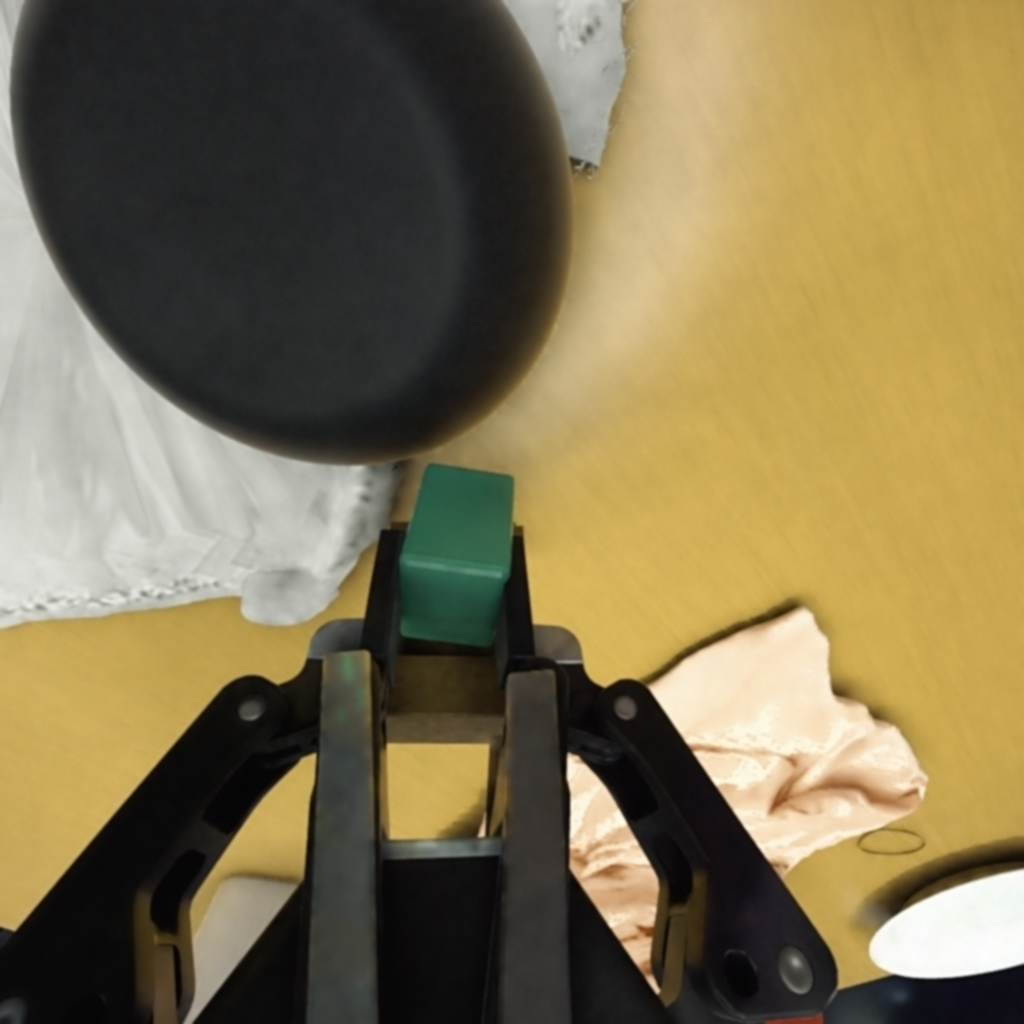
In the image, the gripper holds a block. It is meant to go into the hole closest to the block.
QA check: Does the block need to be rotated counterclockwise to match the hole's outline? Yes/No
Yes

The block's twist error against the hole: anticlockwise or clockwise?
The twist error is clockwise.

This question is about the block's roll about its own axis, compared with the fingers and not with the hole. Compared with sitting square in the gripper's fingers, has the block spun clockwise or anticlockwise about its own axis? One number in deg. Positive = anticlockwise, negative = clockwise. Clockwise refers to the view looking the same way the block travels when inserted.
-6

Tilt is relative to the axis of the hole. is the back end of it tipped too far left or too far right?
right

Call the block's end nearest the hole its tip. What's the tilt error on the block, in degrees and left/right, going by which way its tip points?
6° left

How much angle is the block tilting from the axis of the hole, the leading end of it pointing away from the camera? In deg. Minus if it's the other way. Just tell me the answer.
-4

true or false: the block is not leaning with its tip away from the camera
true

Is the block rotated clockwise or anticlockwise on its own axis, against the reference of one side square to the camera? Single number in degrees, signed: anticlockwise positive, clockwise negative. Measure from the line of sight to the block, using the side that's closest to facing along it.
-2

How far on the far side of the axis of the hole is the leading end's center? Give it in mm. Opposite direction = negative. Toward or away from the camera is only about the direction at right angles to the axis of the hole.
-2

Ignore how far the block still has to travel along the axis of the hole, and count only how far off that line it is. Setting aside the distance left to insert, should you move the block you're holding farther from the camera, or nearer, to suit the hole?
Farther
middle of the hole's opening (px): [449, 593]
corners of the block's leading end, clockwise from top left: [423, 540], [499, 551], [491, 649], [399, 638]
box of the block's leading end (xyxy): [399, 540, 499, 649]
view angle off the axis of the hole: 32°
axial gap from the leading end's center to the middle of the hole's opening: 5 mm
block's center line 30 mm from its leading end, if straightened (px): [452, 535]
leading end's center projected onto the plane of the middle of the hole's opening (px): [454, 597]
